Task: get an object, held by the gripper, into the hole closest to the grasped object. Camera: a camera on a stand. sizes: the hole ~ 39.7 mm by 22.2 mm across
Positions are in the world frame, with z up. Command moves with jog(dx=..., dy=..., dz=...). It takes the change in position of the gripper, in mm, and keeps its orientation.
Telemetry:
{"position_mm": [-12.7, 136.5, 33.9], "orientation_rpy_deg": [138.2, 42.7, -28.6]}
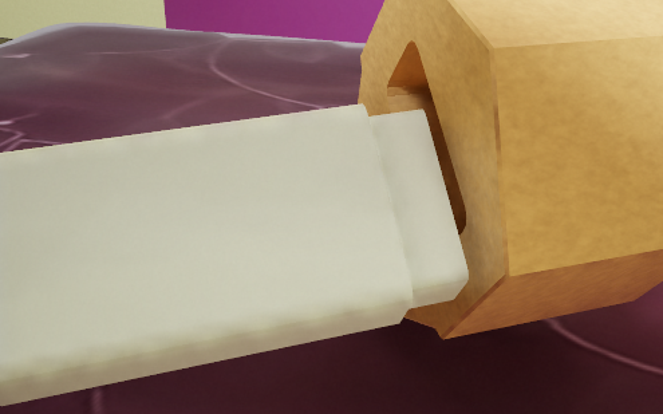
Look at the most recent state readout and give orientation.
[138.2, 42.7, -28.6]
